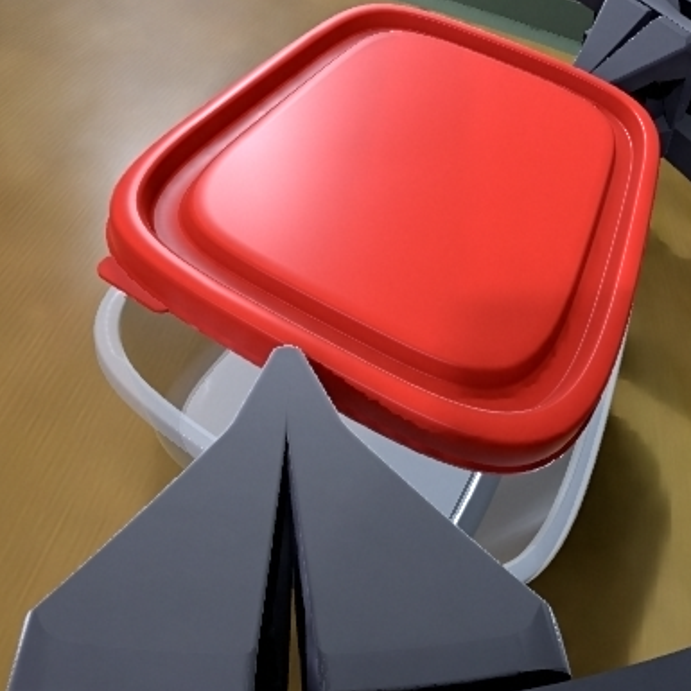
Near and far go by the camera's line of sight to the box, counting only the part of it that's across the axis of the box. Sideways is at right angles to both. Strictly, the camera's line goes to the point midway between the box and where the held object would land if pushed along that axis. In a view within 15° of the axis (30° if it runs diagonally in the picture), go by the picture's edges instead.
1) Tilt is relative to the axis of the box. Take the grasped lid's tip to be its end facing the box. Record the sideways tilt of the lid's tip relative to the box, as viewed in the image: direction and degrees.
Right, 4°
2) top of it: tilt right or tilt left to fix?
right
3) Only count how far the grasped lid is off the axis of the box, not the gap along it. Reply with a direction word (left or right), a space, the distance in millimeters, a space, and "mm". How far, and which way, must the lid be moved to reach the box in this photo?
right 7.8 mm
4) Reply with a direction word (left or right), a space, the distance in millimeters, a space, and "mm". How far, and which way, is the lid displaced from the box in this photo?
left 7.8 mm
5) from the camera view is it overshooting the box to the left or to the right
to the left
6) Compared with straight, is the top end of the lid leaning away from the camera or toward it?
Toward
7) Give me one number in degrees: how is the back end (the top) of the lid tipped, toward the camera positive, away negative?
+4°
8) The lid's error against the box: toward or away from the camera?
Away
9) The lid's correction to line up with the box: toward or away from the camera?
Toward
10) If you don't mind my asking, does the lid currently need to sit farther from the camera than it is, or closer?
closer
